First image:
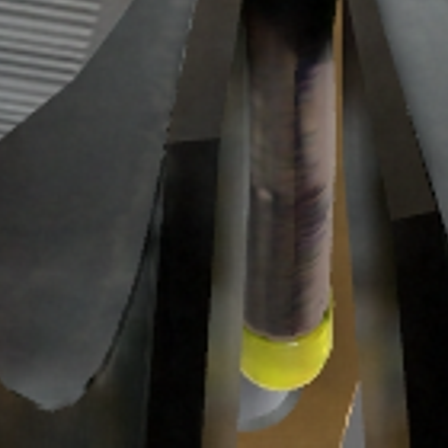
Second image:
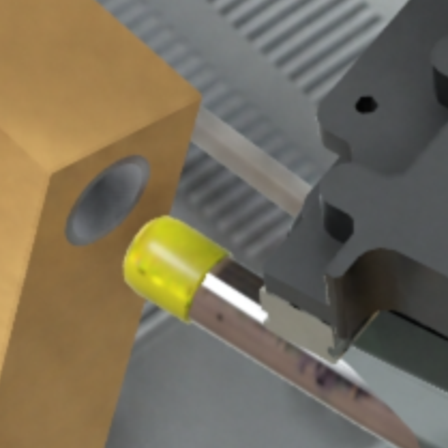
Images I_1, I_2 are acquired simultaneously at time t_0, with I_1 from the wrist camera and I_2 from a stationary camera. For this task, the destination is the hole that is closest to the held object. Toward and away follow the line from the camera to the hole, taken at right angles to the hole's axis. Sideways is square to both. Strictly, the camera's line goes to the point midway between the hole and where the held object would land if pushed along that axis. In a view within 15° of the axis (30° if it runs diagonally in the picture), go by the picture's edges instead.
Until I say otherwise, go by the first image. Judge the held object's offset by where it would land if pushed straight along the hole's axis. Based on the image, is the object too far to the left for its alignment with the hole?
No
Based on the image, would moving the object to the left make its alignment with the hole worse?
No
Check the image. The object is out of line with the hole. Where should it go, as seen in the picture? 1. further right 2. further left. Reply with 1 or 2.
2
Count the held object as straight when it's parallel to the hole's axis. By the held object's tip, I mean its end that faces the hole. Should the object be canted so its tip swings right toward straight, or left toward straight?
Left
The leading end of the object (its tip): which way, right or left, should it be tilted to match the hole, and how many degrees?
Left, 12°
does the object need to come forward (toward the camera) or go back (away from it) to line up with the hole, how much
back, 1.2 mm
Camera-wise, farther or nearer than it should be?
Nearer
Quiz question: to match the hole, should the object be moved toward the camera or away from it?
Away from it
